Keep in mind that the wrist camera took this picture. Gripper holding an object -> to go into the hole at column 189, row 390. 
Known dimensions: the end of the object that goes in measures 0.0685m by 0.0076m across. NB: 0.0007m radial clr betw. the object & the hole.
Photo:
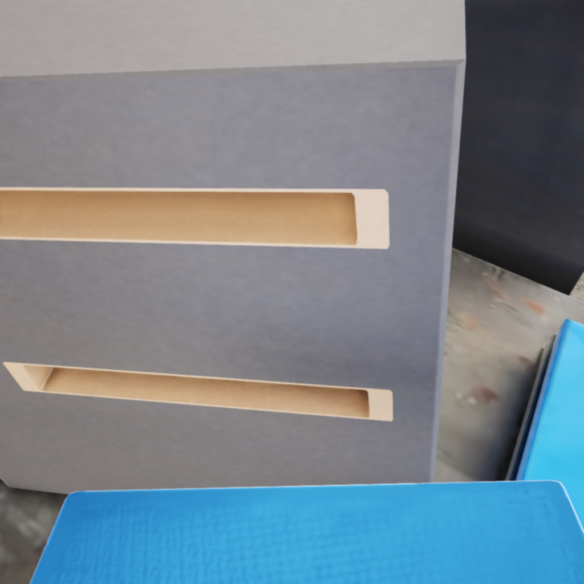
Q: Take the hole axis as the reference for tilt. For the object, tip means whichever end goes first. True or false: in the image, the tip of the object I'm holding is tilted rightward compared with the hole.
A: False
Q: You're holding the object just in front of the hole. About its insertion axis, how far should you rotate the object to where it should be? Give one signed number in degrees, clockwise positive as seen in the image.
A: -3°
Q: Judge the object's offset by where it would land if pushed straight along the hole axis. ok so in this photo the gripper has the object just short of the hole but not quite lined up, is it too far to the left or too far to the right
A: too far to the right
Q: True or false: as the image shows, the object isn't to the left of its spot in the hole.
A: True
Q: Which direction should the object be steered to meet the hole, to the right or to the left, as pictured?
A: It should be steered to the left.
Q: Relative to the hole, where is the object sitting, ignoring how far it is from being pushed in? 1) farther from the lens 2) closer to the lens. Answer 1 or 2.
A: 2
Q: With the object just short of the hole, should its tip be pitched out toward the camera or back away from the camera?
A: Out toward the camera
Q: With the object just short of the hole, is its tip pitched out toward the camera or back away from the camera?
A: Back away from the camera
